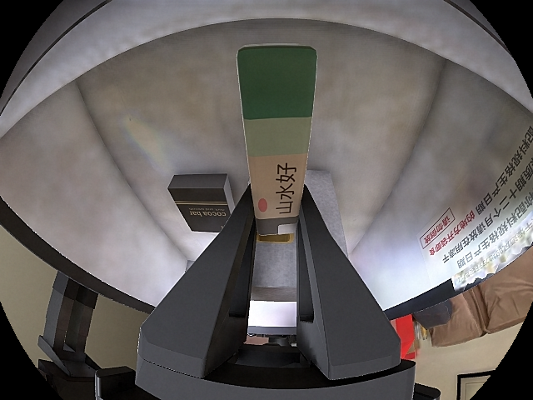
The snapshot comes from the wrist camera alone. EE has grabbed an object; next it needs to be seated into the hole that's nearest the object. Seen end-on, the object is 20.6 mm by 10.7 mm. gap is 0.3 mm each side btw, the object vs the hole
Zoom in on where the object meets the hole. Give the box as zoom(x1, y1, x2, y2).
zoom(170, 70, 370, 270)
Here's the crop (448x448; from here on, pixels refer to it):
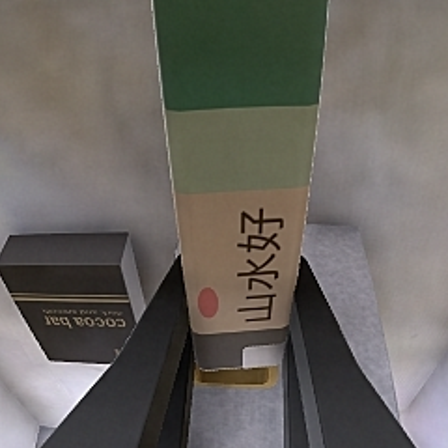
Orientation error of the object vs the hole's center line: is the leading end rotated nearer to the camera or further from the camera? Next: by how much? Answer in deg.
0°
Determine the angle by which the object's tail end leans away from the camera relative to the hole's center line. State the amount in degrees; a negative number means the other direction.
0
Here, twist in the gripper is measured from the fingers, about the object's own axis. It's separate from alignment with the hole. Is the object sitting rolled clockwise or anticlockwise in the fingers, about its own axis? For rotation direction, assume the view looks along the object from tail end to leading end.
Anticlockwise
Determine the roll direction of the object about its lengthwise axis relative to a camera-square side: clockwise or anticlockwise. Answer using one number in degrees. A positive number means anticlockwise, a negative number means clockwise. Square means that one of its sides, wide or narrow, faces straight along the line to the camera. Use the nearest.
7
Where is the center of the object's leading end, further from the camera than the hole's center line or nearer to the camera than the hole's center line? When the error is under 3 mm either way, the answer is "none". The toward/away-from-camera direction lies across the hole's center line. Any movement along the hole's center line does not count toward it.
Nearer
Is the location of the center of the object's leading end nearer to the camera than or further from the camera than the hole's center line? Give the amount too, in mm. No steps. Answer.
Nearer, 6.7 mm
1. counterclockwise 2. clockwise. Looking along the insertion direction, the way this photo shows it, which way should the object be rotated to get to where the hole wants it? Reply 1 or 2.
2
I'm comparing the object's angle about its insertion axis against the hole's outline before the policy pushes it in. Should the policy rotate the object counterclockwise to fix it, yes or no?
No.
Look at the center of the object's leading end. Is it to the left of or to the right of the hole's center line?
Right
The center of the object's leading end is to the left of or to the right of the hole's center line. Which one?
Right
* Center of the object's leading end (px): (239, 354)
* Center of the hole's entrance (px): (232, 366)
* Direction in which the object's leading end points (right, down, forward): [0.03, 0.65, 0.76]
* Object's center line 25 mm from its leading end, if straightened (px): (240, 283)
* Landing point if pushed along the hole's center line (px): (238, 387)
